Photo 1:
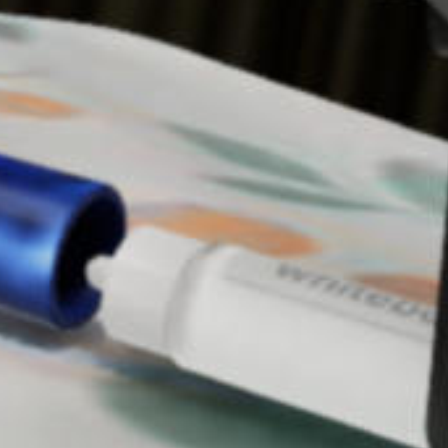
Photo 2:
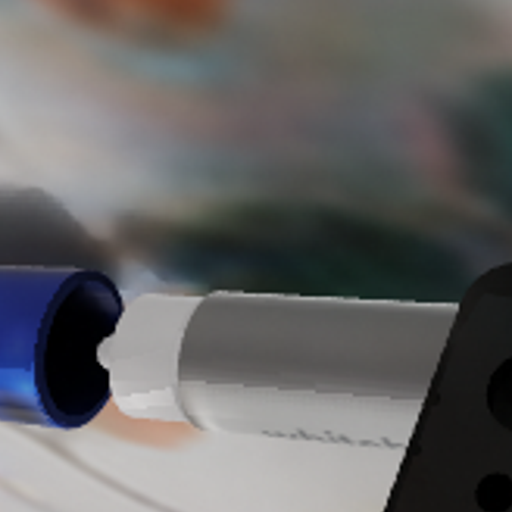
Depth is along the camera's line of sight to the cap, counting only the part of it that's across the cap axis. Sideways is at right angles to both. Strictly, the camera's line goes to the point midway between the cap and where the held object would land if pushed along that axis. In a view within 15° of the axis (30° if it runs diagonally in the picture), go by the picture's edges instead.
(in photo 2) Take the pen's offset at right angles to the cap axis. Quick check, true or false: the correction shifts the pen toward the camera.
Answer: True
